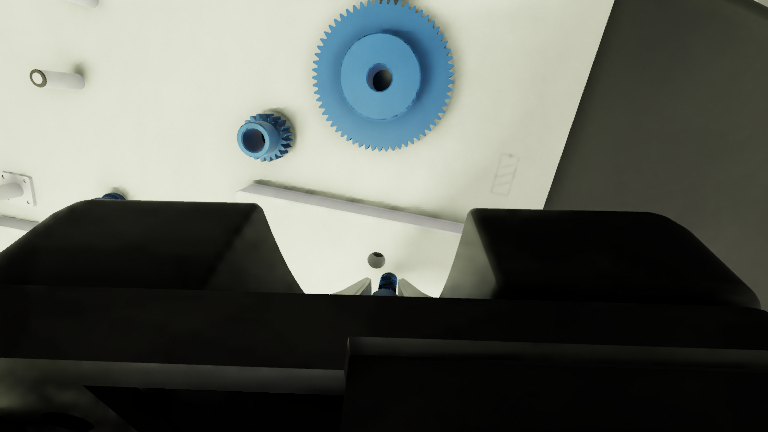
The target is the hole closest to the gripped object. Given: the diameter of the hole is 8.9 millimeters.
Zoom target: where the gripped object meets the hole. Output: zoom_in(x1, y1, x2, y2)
zoom_in(350, 220, 450, 320)
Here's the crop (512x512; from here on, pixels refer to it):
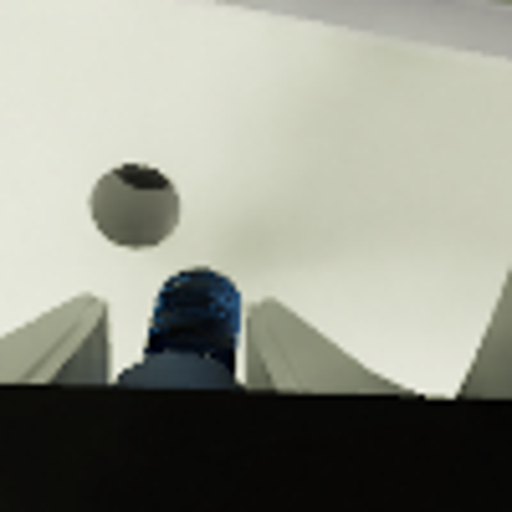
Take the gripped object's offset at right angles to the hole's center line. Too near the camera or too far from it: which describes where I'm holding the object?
Too far from it.
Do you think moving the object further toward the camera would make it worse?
No
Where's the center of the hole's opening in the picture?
[135, 207]
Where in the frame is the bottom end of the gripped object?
[199, 304]
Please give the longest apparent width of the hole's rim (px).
91
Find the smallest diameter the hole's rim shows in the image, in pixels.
82
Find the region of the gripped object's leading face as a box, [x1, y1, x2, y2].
[155, 264, 243, 343]
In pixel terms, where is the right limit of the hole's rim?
[180, 215]
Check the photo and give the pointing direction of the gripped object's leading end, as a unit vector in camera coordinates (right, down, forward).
[0.10, -0.29, 0.95]
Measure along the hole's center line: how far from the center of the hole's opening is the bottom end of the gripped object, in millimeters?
9 mm
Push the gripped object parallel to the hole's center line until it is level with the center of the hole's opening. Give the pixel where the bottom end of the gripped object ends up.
[205, 261]
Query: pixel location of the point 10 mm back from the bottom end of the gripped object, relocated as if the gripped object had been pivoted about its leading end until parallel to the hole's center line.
[191, 358]
